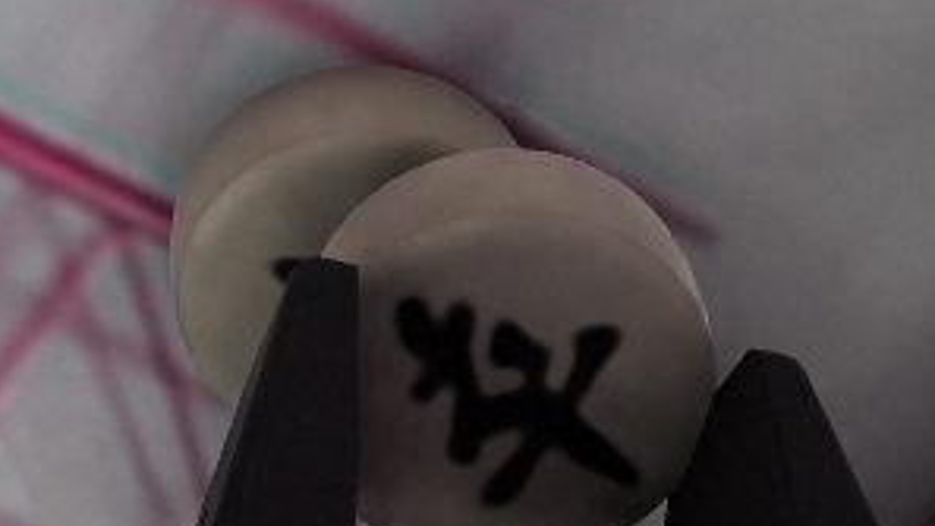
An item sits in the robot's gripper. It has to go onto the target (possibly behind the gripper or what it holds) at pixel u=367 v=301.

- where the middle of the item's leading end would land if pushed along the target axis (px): [486, 274]
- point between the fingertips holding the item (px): [527, 353]
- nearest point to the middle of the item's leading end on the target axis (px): [373, 352]
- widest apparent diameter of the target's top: 381 px
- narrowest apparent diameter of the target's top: 312 px
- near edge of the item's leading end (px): [469, 145]
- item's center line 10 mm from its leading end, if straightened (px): [516, 414]
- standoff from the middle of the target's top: 5.9 mm
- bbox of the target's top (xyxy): [174, 137, 554, 450]
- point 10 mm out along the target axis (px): [378, 388]
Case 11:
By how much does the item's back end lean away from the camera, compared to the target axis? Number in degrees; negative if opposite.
-7
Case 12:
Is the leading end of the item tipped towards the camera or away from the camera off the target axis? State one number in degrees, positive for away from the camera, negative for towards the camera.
7
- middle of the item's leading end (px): [497, 323]
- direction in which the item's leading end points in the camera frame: [-0.11, -0.50, 0.86]
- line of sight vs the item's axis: 29 degrees
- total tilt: 7 degrees
